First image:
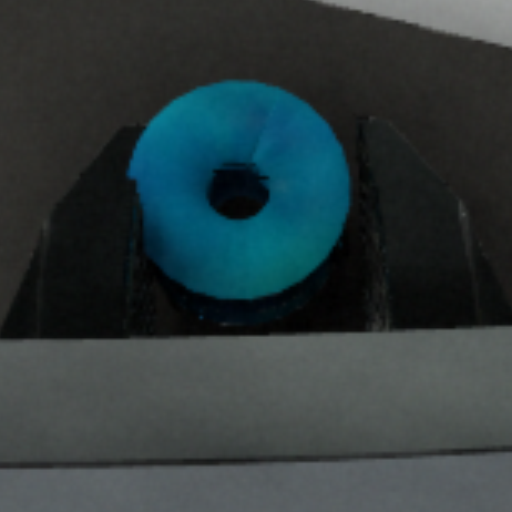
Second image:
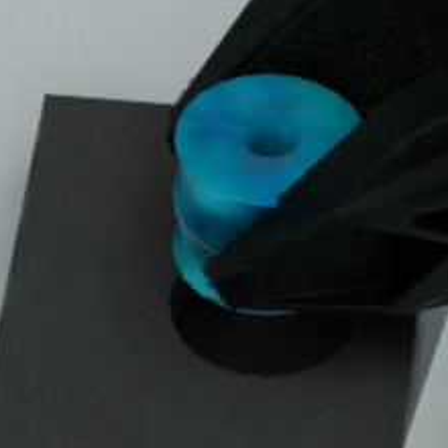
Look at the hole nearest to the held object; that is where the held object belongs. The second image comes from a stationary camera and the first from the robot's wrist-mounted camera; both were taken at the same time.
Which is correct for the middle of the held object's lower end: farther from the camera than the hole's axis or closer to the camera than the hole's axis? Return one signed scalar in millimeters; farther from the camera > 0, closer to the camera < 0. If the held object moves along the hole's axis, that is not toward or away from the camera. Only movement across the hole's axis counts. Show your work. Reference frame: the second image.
The second image: lower end at [266, 247], hole at [265, 302]
The first image: lower end at [241, 225], hole at [250, 245]
Let g be the gap along the axis, d the offset away from the second image's camera, and s the offset to the right in the second image
s ≈ 0.1 mm
In the second image it looks 5.9 mm out along the axis: 0.65 g + 0.76 d = 5.9
In the first image it looks -0.2 mm across the axis (right is positive): 0.88 d - 0.48 s = -0.2
Solving: g = 9.3 mm, d = -0.2 mm
=> -0.2
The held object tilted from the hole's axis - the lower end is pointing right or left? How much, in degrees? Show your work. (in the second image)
Lower end at [266, 247]
10 mm back along its center line: [269, 181]
If it were straight, that would be at [266, 186]
The difference has a component of 2.8 px right
At about 9.29 px/mm, that's 2.8 / 9.29 = 0.3 mm
Its rear end leans asin(0.3 / 10) = 2° that way, so its lower end points left
=> 2° left
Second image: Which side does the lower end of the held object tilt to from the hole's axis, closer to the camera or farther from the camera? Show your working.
If it were straight, the held object would be seen about 41° from end-on
It's seen about 46° from end-on
Its rear end leans 46 - 41 = 5° farther from the camera, so its lower end points closer to the camera
=> Closer
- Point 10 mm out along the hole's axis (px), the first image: [242, 222]
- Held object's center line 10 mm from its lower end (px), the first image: [239, 203]
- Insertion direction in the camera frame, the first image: [0.05, 0.35, 0.93]
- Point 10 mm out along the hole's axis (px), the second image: [265, 242]
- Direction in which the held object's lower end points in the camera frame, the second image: [-0.03, 0.73, 0.68]
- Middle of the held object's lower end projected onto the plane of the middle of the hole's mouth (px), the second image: [266, 302]
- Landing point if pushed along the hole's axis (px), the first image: [249, 246]
